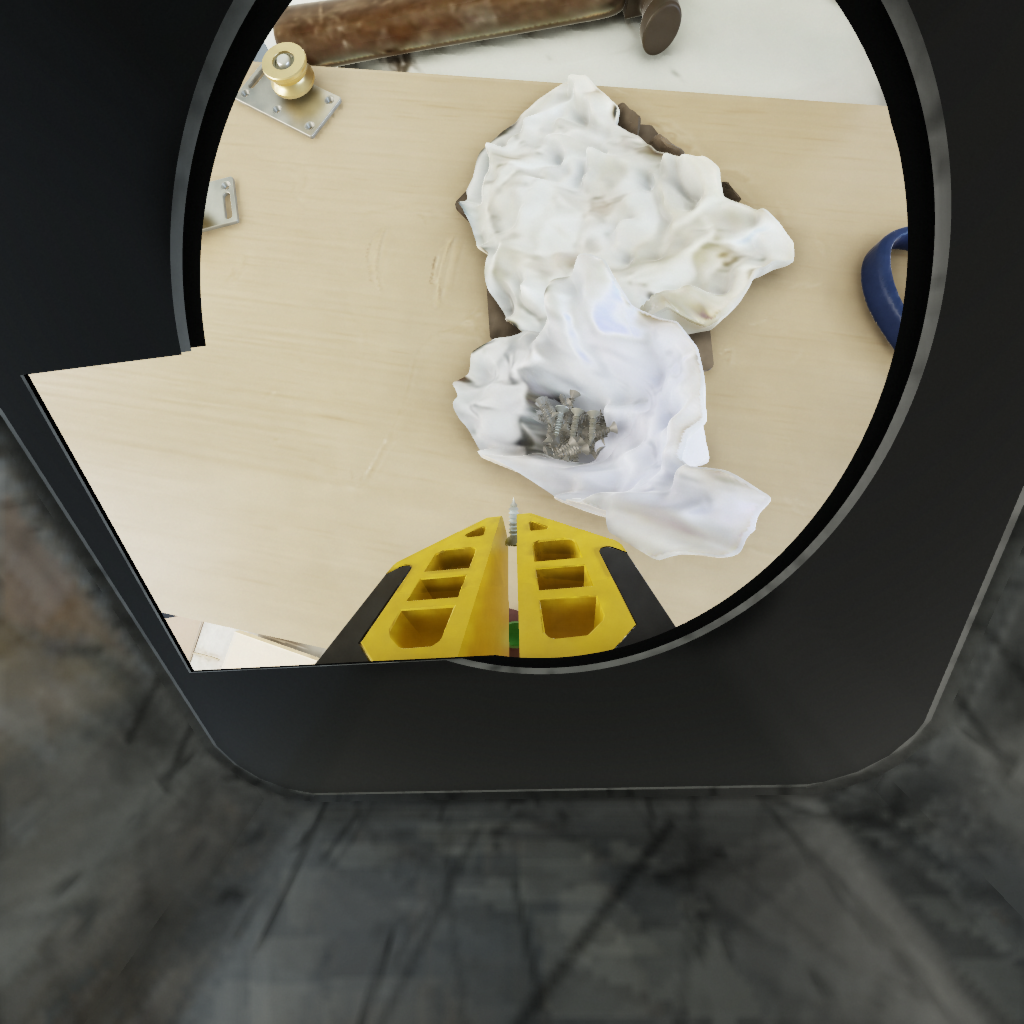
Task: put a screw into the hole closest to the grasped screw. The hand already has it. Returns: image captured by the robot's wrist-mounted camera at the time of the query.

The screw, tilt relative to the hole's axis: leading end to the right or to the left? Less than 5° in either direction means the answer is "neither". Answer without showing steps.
neither

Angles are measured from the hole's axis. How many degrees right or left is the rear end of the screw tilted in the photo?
3° right.

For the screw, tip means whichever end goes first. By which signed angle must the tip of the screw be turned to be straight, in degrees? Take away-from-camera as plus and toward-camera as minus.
+11°

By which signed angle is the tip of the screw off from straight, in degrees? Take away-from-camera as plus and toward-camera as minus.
-11°

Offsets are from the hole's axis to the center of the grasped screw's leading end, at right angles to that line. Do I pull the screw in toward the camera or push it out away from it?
Pull it in toward the camera, 10.6 mm.

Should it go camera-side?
Yes.
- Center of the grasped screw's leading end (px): (513, 545)
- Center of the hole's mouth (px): (515, 634)
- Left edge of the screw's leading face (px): (503, 545)
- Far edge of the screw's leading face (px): (513, 542)
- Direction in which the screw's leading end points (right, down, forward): [0.01, 0.98, 0.19]
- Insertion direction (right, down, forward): [0.05, 0.93, 0.37]
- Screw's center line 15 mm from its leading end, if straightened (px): (511, 504)
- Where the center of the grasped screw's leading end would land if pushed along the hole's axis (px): (517, 613)
